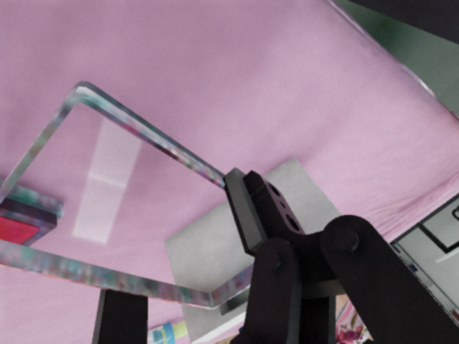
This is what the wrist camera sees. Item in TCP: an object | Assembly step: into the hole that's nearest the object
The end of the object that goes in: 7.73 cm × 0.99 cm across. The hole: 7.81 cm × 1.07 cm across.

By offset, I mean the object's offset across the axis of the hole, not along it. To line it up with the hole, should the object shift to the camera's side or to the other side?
the camera's side
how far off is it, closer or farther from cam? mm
farther, 3 mm
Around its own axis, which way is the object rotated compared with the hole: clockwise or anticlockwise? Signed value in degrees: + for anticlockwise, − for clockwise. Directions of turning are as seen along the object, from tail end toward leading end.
-1
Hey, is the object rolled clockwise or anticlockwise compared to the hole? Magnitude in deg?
1 degree clockwise
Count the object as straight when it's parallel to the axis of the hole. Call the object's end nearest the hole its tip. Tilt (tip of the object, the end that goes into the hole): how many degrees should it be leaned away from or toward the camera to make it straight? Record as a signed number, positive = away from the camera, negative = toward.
17°
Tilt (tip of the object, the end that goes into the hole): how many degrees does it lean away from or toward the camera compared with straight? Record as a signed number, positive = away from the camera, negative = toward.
-17°
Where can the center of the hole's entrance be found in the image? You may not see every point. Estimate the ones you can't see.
(268, 278)
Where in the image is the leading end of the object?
(256, 272)
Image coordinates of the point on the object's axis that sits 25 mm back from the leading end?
(231, 260)
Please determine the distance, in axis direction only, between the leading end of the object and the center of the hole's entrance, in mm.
16
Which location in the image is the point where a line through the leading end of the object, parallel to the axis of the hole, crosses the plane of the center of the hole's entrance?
(264, 275)
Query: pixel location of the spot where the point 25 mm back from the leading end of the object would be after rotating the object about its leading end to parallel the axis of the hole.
(241, 264)
